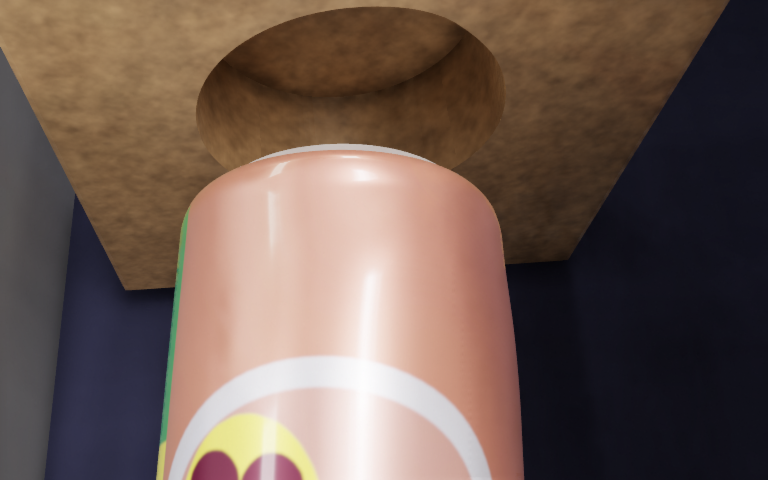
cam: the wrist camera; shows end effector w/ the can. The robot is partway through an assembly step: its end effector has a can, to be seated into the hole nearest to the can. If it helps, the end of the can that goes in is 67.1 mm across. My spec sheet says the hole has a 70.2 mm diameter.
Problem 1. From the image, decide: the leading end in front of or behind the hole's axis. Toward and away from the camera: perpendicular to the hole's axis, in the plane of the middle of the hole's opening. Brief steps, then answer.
Leading end at (344, 202), hole at (353, 118)
Gap along the axis ≈ 22.5 mm
Pushed straight in, it lands at (336, 117)
Its miss has a component of 2.6 px toward the viewer
Scale that way ≈ 2.68 px/mm
Offset = 2.6 / 2.68 = 1.0 mm
Answer: In front
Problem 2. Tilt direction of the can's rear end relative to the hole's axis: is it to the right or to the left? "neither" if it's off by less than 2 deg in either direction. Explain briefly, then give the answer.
Leading end at (344, 202)
50 mm back along its center line: (342, 442)
If it were straight, that would be at (369, 435)
The difference has a component of 28.2 px to the left
At about 5.38 px/mm, that's 28.2 / 5.38 = 5.2 mm
Its rear end leans asin(5.2 / 50) = 6° that way, so its leading end points to the right
Answer: Left
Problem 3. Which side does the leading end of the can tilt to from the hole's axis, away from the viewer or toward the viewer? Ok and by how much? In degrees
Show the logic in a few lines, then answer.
If it were straight, the can would be seen about 59° from end-on
It's seen about 65° from end-on
Its rear end leans 65 - 59 = 6° away from the viewer, so its leading end points toward the viewer
Answer: Toward, 6 deg
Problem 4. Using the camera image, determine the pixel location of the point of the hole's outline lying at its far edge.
(361, 198)
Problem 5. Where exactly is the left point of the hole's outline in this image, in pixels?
(198, 135)
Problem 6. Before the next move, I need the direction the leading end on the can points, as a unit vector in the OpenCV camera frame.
[-0.01, -0.92, 0.39]
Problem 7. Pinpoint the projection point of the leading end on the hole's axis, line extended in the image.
(363, 202)
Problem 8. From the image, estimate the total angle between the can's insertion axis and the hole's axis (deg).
8 deg
